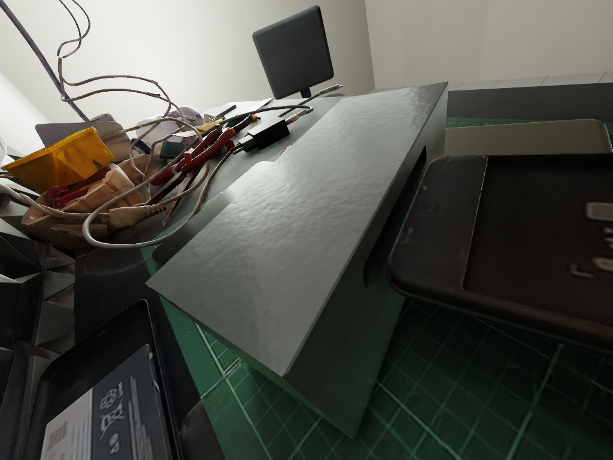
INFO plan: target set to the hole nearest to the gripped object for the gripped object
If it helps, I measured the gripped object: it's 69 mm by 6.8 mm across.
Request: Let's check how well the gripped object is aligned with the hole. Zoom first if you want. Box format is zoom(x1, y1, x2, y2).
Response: zoom(313, 80, 613, 380)
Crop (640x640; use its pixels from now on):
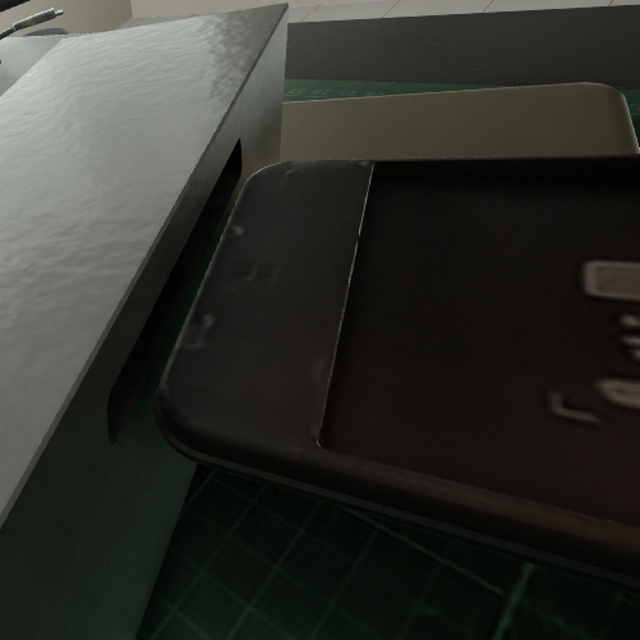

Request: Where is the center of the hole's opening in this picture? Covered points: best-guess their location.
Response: (188, 262)

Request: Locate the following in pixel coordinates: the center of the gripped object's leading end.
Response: (201, 277)

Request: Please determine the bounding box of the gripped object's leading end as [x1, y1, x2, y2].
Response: [146, 183, 241, 419]

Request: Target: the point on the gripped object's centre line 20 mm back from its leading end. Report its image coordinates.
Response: (337, 291)

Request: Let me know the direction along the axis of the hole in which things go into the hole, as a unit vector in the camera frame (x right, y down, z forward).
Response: [-0.80, -0.17, 0.57]

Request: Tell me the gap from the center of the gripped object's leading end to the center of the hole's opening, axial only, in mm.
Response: 1.4

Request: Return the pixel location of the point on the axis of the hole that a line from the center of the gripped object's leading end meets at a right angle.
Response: (197, 263)

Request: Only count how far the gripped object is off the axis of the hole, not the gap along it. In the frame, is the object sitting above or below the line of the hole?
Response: Below

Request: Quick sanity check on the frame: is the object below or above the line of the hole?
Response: Below

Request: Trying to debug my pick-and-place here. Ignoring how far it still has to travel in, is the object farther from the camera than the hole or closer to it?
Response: Farther

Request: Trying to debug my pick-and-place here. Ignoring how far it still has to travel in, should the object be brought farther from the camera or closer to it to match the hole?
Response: Closer

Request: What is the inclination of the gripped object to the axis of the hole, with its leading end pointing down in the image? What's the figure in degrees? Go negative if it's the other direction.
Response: +1

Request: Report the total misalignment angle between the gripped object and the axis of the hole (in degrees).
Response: 1

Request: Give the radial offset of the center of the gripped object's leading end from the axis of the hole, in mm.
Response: 5.2
